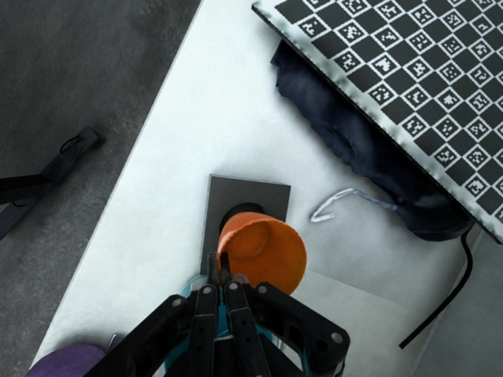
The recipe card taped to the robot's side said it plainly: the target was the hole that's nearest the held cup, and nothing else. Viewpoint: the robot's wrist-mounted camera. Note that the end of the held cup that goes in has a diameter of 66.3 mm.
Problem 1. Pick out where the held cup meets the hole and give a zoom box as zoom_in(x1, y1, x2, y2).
zoom_in(190, 160, 300, 270)
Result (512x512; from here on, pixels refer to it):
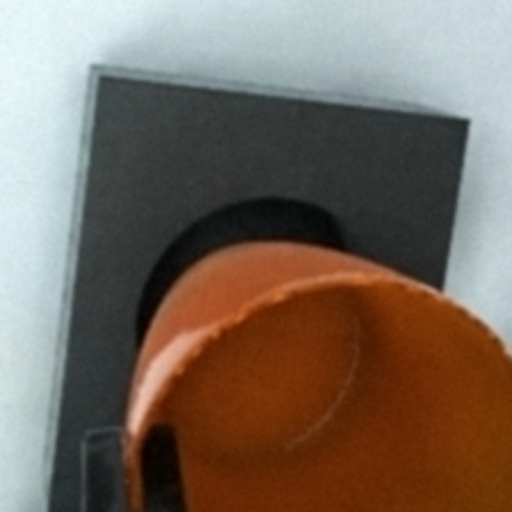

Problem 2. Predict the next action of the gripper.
Move the held cup 4.8 mm to the right and 1.8 mm toward the top of the picture. Then push it straight in.

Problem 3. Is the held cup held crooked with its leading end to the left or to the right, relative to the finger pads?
left
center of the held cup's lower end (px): x=253, y=341
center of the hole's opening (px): x=266, y=325
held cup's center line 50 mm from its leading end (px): x=303, y=423
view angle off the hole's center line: 23°
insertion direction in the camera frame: [-0.24, -0.14, 0.96]
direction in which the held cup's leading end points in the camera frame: [-0.24, -0.14, 0.96]
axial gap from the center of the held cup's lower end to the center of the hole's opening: 6.1 mm
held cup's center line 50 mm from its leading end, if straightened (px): x=305, y=423
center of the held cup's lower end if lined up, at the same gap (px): x=271, y=332
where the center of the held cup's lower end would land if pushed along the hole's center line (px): x=248, y=333
